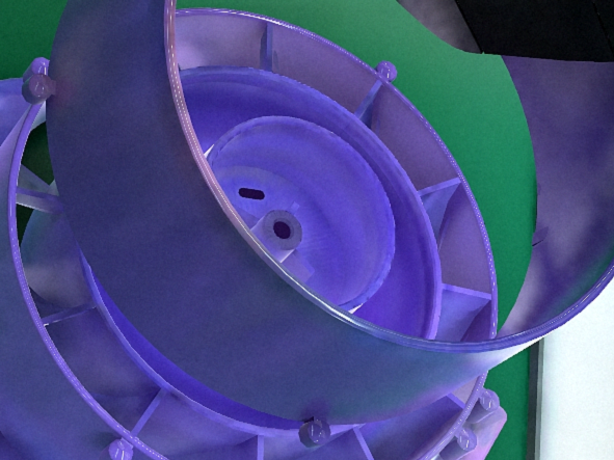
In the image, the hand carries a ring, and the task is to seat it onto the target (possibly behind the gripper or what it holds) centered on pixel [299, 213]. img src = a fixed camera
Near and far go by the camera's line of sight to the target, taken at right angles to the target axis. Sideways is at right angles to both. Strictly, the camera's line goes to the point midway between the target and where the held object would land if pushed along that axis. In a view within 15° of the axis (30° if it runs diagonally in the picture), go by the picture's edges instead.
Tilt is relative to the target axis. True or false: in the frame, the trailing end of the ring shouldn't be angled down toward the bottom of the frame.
True
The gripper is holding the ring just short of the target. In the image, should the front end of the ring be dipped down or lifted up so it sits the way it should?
down
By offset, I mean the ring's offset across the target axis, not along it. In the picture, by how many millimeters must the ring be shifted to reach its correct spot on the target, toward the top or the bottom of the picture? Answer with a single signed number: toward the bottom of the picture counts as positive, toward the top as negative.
+9 mm
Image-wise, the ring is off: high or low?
High
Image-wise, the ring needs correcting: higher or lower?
Lower
